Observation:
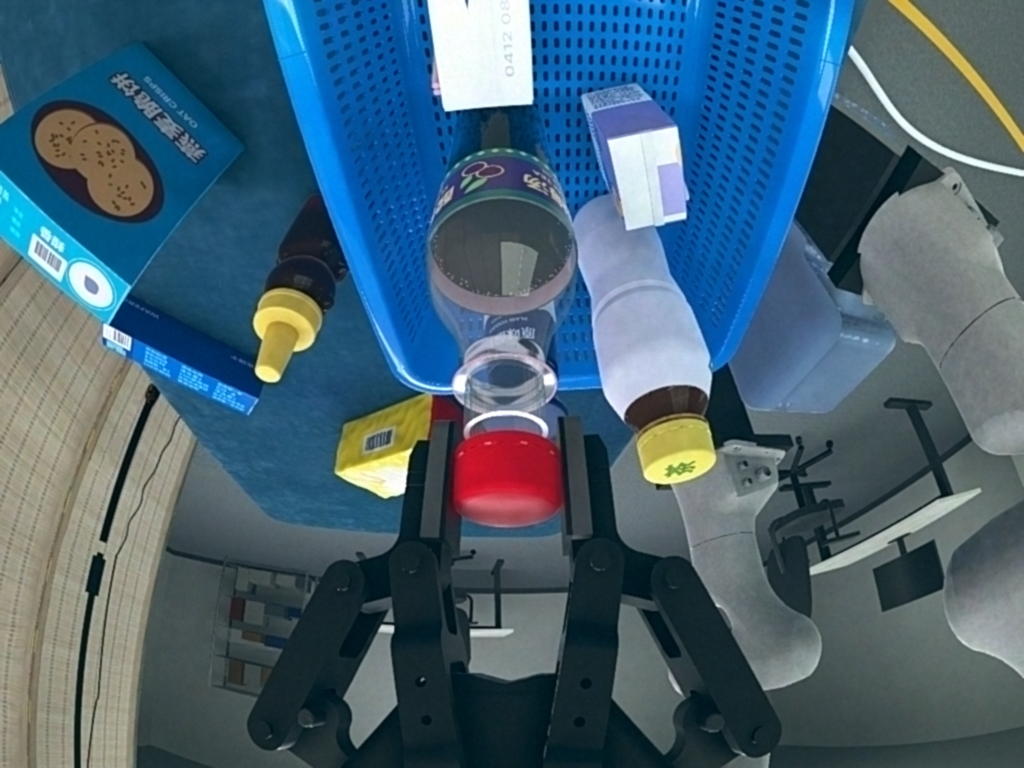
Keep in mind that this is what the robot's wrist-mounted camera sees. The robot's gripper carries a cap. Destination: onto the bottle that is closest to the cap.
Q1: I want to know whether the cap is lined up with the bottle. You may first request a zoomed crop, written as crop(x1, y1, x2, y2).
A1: crop(430, 380, 620, 570)
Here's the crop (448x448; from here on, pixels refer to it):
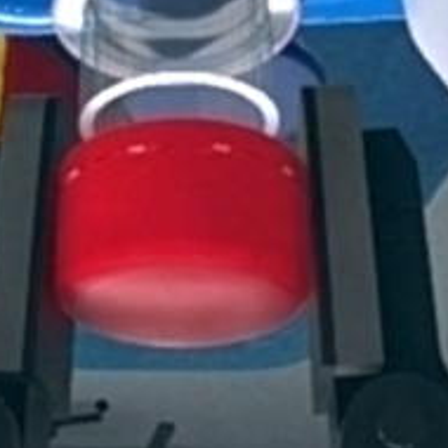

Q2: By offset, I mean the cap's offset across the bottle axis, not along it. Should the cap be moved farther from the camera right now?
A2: No

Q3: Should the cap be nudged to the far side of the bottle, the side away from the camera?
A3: No

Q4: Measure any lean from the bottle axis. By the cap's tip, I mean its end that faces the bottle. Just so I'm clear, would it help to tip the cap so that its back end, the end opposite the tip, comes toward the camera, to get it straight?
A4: No

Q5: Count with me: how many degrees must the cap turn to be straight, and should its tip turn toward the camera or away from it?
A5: 2 degrees, toward the camera.

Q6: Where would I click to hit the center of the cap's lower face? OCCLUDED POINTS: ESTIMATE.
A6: (182, 182)

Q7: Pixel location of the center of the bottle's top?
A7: (179, 127)

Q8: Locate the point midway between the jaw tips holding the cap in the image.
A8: (184, 167)

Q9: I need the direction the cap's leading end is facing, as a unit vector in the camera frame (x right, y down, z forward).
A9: [-0.01, -0.79, 0.62]

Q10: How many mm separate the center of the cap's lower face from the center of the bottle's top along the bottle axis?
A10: 6.1 mm

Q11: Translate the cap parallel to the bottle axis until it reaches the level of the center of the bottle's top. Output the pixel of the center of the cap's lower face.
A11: (181, 139)
